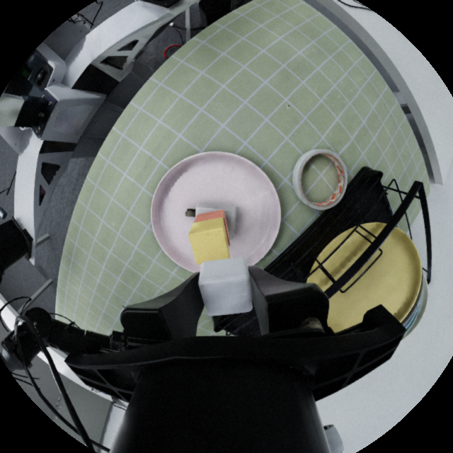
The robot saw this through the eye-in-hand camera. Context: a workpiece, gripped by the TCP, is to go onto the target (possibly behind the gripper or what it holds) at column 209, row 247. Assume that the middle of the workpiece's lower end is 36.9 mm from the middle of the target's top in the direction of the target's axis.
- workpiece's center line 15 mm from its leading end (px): (226, 288)
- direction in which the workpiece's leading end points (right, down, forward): [-0.03, -0.36, 0.93]
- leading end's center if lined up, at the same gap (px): (206, 269)
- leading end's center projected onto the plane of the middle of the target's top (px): (225, 253)
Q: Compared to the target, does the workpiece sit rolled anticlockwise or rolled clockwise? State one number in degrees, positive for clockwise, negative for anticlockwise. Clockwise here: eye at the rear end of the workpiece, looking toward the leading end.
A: 3.1
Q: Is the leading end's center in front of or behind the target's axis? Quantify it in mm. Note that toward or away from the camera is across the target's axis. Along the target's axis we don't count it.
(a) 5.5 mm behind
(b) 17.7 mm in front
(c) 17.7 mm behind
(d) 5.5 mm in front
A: a
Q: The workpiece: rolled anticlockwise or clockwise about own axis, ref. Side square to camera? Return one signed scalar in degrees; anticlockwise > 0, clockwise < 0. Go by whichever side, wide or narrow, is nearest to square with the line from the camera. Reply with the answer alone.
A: 5.6
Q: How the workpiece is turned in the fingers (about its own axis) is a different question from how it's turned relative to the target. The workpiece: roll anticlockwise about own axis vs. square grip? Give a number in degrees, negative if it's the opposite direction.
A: -0.9
